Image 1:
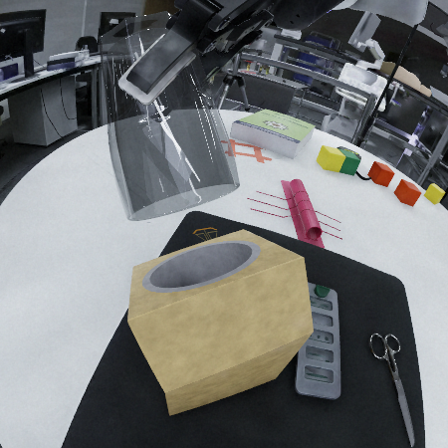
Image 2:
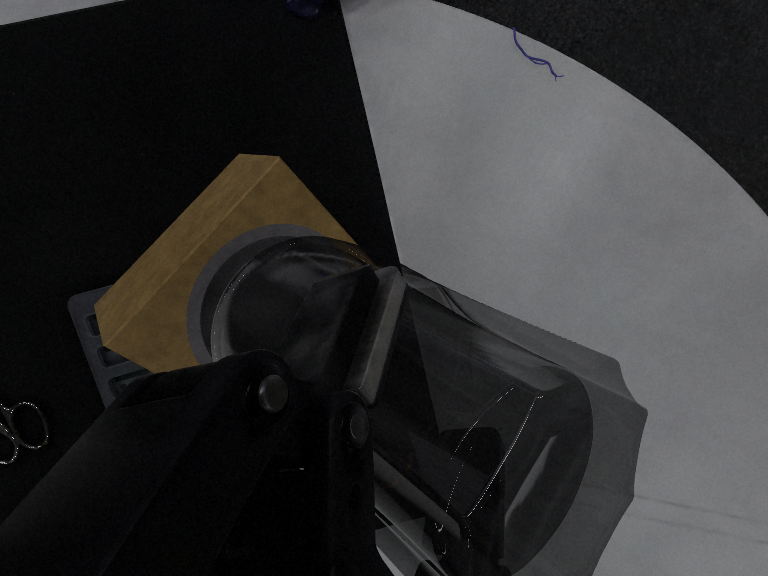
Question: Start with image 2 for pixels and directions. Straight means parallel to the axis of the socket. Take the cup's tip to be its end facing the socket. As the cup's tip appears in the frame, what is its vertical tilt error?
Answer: Tip tilted down
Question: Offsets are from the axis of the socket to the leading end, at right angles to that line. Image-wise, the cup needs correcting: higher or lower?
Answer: Lower
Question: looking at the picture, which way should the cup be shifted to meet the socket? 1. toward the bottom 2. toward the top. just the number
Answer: 1
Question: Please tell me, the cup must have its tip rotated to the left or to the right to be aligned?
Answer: To the left.
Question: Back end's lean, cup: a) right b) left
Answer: b
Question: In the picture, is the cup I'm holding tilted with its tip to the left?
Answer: No
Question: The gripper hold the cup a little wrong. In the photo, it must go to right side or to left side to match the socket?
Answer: Right side
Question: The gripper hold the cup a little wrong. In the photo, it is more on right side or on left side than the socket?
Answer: Left side
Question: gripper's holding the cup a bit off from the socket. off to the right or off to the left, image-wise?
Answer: to the left
